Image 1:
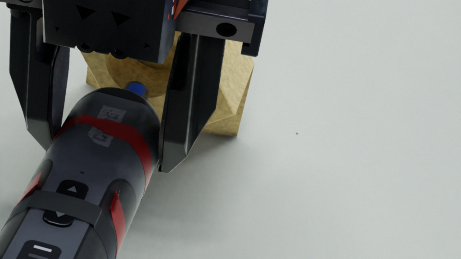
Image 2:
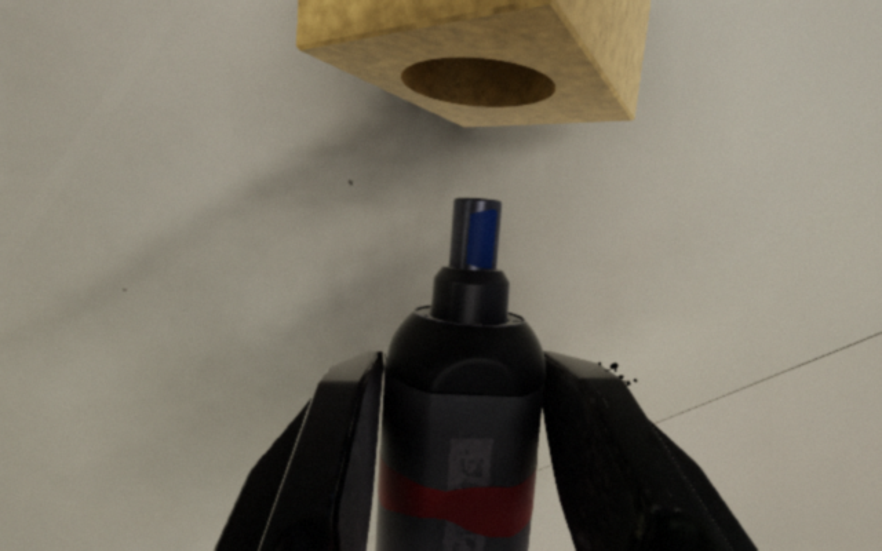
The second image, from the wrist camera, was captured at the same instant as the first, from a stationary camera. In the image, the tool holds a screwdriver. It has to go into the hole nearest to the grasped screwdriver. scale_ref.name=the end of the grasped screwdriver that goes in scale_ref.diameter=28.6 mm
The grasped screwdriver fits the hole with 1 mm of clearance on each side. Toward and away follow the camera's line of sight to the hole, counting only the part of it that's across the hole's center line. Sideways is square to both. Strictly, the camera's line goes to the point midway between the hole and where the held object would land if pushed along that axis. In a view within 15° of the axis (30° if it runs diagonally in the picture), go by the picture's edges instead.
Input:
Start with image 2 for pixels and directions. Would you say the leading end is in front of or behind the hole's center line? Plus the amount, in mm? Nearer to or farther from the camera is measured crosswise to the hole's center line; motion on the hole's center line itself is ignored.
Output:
2.4 mm behind

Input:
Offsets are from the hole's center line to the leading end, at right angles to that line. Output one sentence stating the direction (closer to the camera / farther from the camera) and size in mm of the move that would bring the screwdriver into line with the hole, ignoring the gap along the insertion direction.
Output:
Move it 2.4 mm closer to the camera.

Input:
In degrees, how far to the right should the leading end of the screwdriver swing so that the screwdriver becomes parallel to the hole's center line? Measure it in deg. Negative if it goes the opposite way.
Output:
1

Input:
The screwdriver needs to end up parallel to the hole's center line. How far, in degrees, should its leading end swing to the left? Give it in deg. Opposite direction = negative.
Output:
-1

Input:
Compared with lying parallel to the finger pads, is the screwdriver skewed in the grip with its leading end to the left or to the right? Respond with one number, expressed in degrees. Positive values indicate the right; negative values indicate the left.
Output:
3

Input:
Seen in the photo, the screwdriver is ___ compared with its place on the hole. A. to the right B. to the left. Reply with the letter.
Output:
A

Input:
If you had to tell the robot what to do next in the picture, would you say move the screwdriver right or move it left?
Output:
I'd say move it left.

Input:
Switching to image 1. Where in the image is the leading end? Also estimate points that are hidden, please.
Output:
(135, 93)

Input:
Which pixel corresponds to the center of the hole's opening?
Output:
(143, 62)

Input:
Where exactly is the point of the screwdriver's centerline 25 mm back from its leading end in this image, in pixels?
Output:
(120, 123)

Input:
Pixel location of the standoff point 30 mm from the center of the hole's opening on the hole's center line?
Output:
(124, 95)

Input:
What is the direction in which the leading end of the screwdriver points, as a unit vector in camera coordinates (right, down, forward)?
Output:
[0.15, -0.45, 0.88]

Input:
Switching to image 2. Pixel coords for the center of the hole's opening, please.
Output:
(477, 86)

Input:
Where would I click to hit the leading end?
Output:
(477, 199)

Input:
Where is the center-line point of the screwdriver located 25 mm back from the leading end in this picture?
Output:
(468, 316)

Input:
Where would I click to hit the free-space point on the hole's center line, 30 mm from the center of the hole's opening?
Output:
(463, 236)

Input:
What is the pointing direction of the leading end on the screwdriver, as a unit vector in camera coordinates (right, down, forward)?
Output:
[0.07, -0.99, -0.12]

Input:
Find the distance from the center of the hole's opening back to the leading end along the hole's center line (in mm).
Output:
22.1

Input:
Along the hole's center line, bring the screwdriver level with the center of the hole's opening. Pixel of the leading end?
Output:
(488, 90)

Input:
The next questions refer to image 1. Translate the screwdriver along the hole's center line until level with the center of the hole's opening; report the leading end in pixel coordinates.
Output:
(149, 68)

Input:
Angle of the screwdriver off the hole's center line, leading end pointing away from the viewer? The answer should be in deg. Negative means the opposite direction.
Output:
0
